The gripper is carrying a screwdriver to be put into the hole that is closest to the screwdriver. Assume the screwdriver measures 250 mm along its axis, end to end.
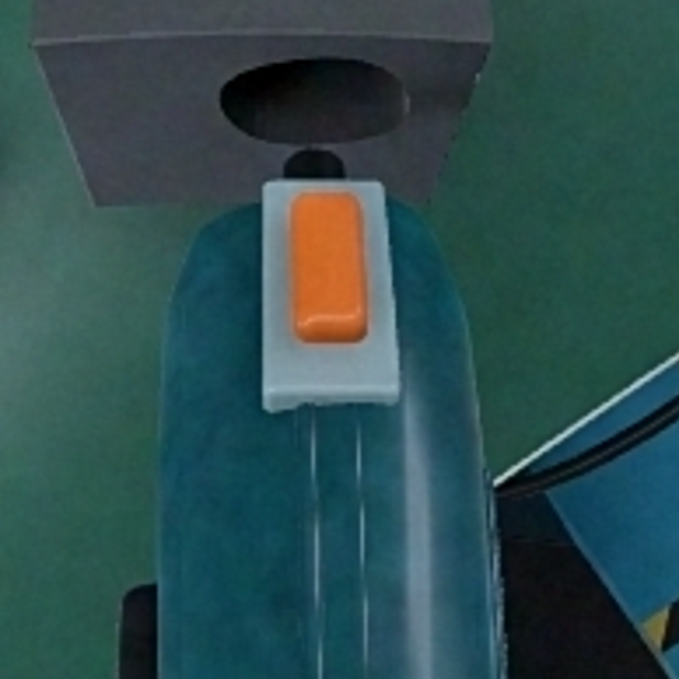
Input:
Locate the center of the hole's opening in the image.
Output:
(315, 104)
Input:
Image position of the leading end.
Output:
(313, 168)
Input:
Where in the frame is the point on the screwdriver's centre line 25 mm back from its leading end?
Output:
(318, 297)
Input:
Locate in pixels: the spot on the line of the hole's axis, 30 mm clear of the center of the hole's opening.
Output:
(318, 289)
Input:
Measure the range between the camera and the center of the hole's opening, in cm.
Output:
16.4 cm
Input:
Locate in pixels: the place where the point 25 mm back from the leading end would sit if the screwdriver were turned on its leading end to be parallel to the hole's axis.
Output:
(316, 326)
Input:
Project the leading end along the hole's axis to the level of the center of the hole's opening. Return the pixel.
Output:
(312, 110)
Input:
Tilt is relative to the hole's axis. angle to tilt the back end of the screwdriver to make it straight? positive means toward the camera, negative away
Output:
-20°
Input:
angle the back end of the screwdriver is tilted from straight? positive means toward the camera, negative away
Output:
+20°
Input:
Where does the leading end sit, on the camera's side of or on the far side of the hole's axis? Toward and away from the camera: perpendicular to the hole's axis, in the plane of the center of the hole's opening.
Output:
Far side
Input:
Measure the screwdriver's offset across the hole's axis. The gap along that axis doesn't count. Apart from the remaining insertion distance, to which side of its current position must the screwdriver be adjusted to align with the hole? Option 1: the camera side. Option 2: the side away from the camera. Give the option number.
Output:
1
